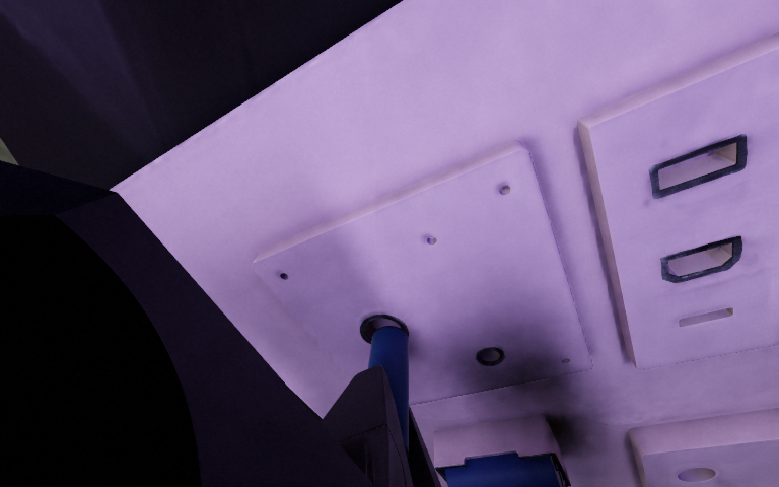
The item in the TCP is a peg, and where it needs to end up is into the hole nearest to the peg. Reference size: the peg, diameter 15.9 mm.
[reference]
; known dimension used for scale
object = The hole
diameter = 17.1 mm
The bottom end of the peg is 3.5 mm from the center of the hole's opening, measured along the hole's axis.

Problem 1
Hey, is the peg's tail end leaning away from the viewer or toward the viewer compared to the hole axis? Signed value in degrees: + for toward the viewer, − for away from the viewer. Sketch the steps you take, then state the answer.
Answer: If it were straight, the peg would be seen about 50° from end-on
It's seen about 43° from end-on
Its tail end leans 50 - 43 = 7° toward the viewer, so its leading end points away from the viewer
Answer: 7
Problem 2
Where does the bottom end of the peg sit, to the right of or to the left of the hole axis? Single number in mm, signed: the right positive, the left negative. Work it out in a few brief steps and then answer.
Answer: Leading end at [390, 339], hole at [383, 332]
Gap along the axis ≈ 3.5 mm
Pushed straight in, it lands at [391, 332]
Its miss has a component of 7.4 px to the right
Scale that way ≈ 2.25 px/mm
Offset = 7.4 / 2.25 = 3.3 mm
Answer: 3.3
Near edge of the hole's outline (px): [385, 318]
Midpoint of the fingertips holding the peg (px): [378, 387]
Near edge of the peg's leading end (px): [392, 324]
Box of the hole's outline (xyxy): [365, 318, 402, 344]
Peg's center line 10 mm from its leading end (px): [389, 356]
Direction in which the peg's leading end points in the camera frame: [0.05, -0.44, 0.90]
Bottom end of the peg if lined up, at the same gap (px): [382, 338]
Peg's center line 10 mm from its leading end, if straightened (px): [388, 358]
